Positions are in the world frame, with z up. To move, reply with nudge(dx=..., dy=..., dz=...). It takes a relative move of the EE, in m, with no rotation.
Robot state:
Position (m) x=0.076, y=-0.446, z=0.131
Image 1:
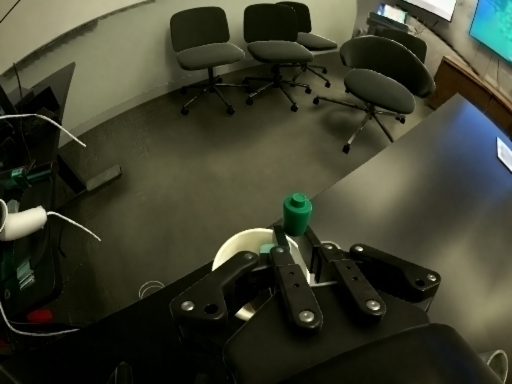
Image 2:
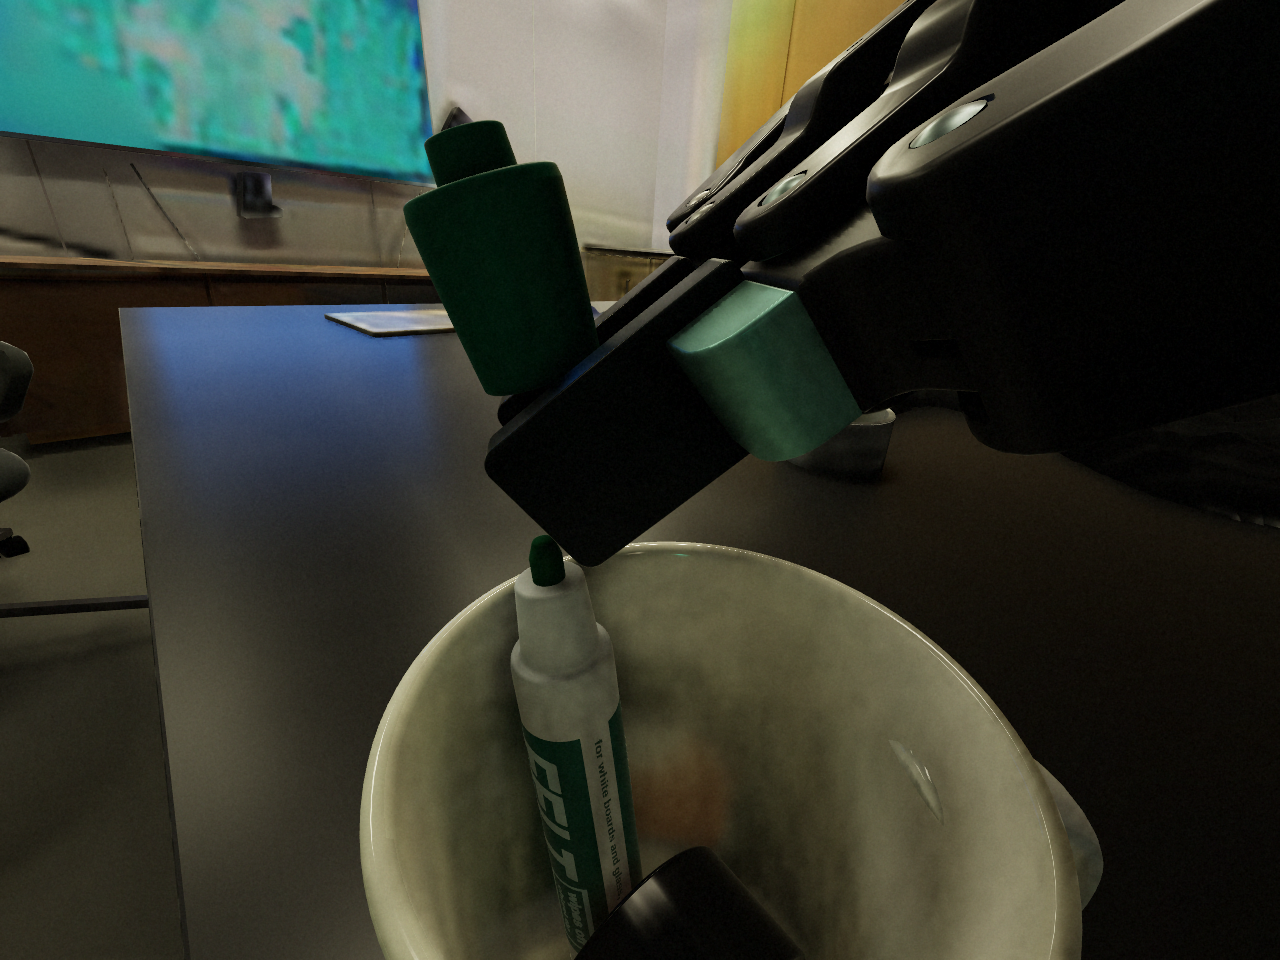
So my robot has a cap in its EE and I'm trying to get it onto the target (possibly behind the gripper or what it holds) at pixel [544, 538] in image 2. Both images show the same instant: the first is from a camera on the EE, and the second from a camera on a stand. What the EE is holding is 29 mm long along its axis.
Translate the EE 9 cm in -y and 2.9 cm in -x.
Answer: nudge(dx=-0.029, dy=-0.090, dz=0.000)
